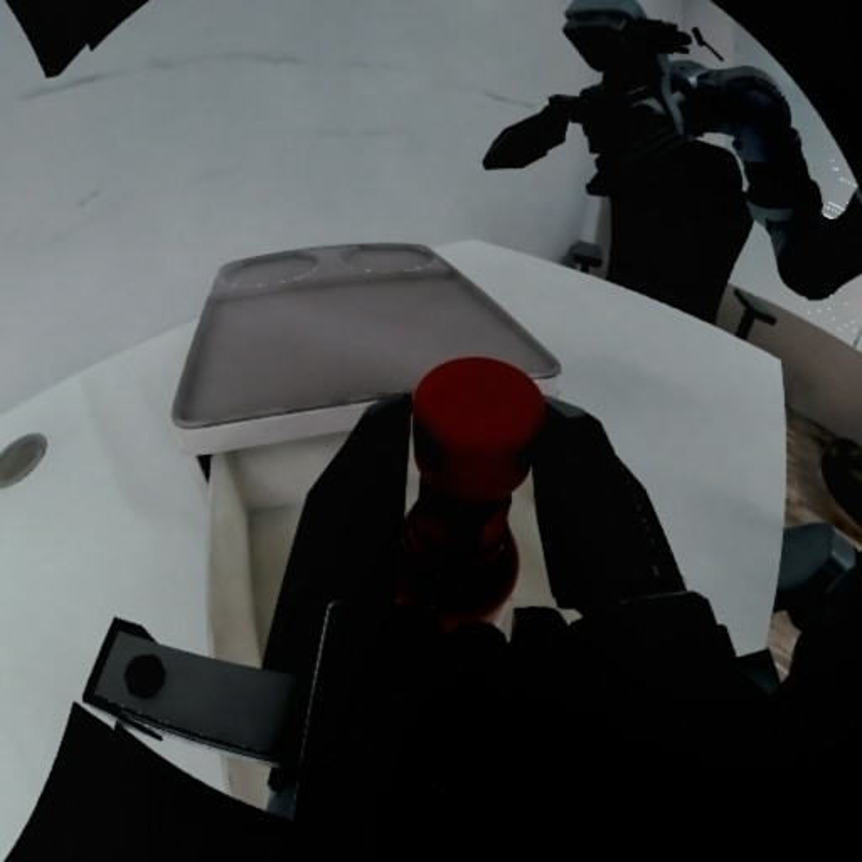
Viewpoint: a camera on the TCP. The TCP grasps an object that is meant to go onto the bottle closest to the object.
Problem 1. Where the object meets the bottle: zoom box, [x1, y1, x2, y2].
[360, 310, 600, 550]
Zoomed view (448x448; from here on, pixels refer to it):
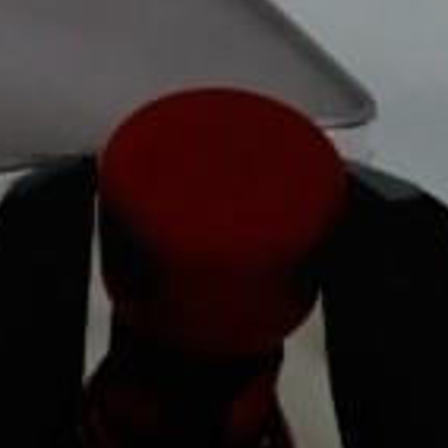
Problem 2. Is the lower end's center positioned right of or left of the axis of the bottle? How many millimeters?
Right, 0.6 mm
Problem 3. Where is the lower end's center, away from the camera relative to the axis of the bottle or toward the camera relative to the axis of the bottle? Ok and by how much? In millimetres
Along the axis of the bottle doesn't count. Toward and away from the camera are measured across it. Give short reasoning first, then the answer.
Lower end at (212, 264), bottle at (197, 323)
Gap along the axis ≈ 5.7 mm
Pushed straight on, it lands at (206, 293)
Its miss has a component of 30.6 px away from the camera
Scale that way ≈ 5.04 px/mm
Offset = 30.6 / 5.04 = 6.1 mm
Answer: Away, 6.1 mm
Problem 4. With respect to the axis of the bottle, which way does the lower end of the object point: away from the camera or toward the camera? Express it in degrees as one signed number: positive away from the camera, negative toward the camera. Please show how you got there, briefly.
Lower end at (212, 264)
20 mm back along its center line: (226, 161)
If it were straight, that would be at (231, 142)
The difference has a component of 16.9 px toward the camera
At about 4.55 px/mm, that's 16.9 / 4.55 = 3.7 mm
Its top leans asin(3.7 / 20) = 11° that way, so its lower end points away from the camera
Answer: 11
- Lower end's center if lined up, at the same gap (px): (202, 293)
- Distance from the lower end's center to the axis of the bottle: 6.1 mm
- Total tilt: 11°
